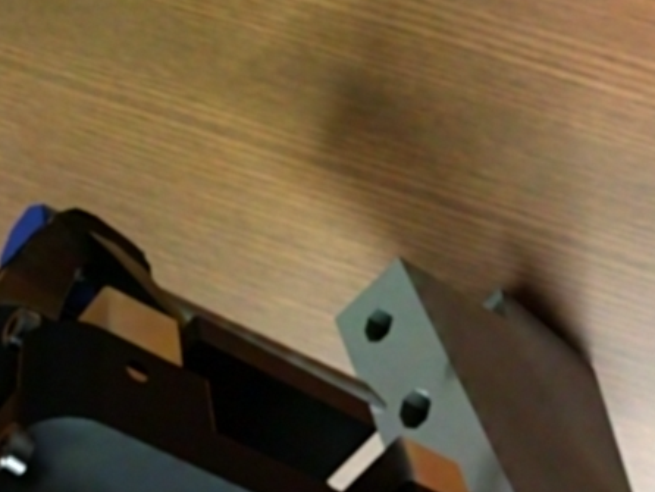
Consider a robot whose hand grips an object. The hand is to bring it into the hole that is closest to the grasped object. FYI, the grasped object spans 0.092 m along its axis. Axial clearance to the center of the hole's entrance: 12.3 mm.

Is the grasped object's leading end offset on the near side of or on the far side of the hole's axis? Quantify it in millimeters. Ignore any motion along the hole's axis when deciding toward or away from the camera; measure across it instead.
near side, 4 mm
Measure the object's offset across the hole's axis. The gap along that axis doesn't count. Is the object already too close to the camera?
Yes
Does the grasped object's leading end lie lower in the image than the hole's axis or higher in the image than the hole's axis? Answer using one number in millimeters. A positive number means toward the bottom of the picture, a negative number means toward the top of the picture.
3
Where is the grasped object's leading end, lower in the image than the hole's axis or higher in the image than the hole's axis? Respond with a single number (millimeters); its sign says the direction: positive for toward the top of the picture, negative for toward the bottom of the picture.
-3
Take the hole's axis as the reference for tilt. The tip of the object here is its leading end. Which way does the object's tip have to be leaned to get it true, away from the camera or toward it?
Away
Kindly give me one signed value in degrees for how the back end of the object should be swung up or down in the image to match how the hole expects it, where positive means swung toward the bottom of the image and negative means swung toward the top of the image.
-2°
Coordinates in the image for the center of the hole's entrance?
(414, 409)
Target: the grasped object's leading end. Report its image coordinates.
(383, 407)
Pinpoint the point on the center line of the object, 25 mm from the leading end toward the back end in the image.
(295, 368)
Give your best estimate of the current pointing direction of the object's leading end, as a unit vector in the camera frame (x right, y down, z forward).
[0.81, 0.44, 0.38]
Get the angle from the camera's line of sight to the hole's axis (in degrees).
47°
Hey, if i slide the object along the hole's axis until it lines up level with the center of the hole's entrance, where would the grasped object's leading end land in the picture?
(421, 427)
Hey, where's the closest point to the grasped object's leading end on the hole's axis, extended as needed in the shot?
(376, 389)
